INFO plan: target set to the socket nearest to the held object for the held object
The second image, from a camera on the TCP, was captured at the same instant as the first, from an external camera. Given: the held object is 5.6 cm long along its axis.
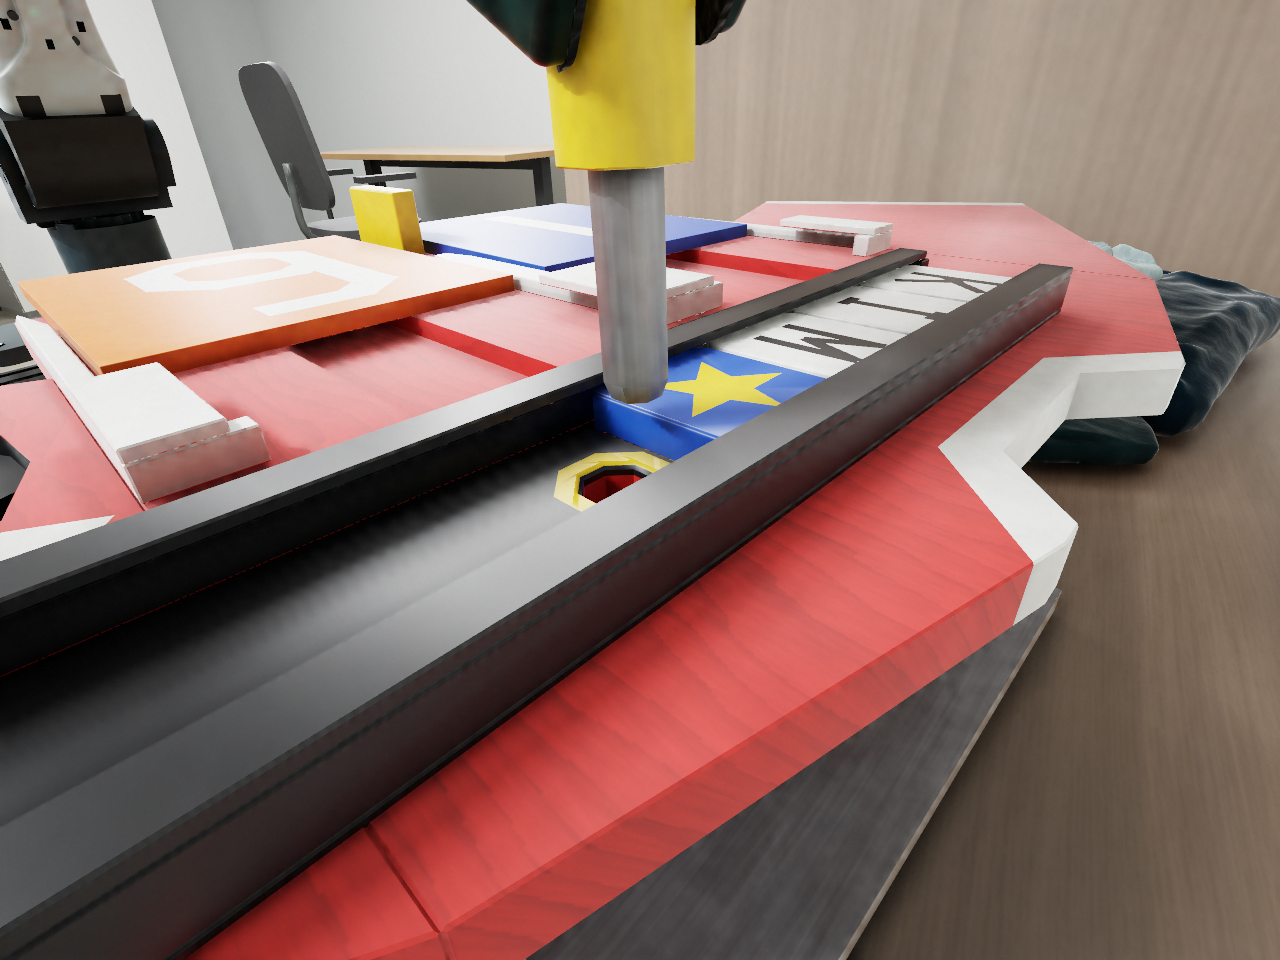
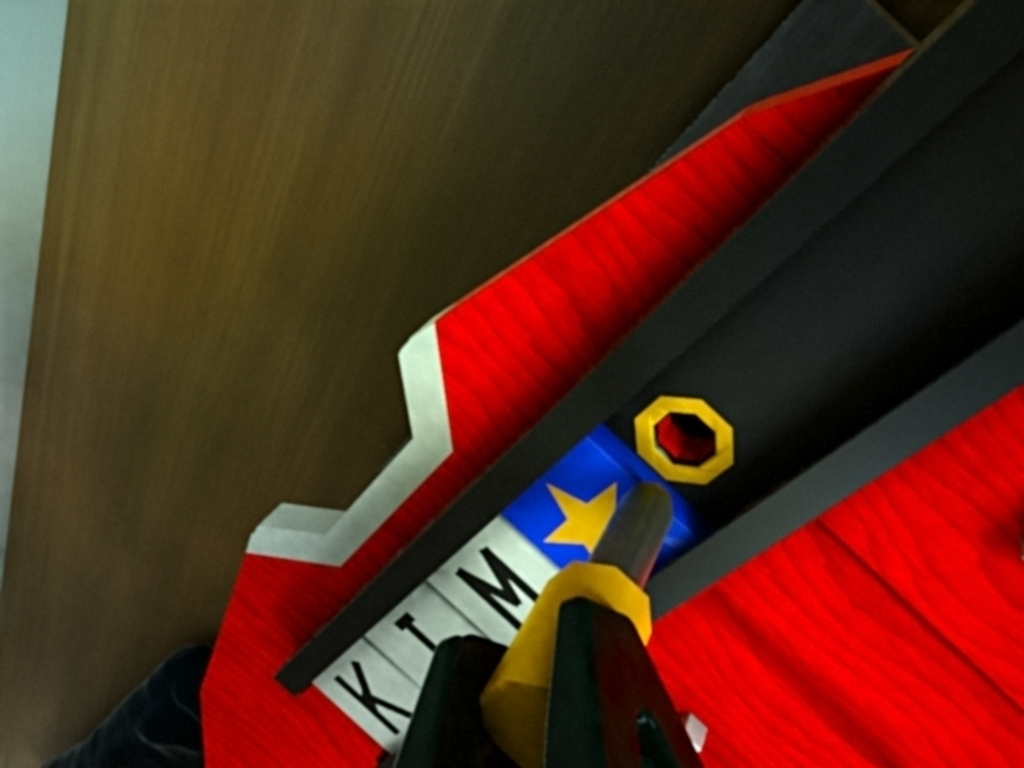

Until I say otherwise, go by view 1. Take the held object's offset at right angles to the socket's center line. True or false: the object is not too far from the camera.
False
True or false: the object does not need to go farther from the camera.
True
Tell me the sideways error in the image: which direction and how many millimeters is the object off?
Right, 3.2 mm
